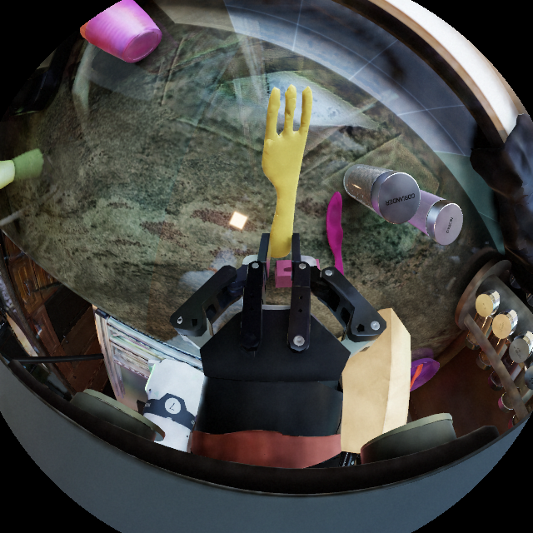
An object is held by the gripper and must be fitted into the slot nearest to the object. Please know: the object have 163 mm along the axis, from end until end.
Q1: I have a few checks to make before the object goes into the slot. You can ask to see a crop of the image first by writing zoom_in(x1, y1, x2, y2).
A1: zoom_in(220, 200, 320, 300)
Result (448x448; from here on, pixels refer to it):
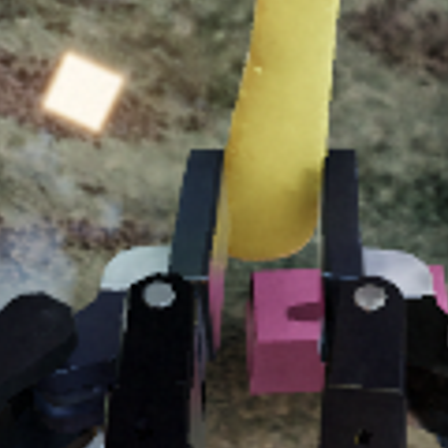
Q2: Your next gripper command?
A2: Move the object 19.2 mm right. Then push it straight in.
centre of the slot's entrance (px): (333, 311)
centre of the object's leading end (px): (261, 257)
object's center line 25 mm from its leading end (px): (265, 200)
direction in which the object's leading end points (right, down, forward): [0.01, 0.42, 0.91]
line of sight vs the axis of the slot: 27.1°
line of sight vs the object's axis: 27.7°
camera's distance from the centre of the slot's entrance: 23.1 cm
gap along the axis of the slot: 20.1 mm
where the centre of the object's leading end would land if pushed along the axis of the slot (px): (256, 297)
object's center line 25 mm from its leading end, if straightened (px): (267, 197)
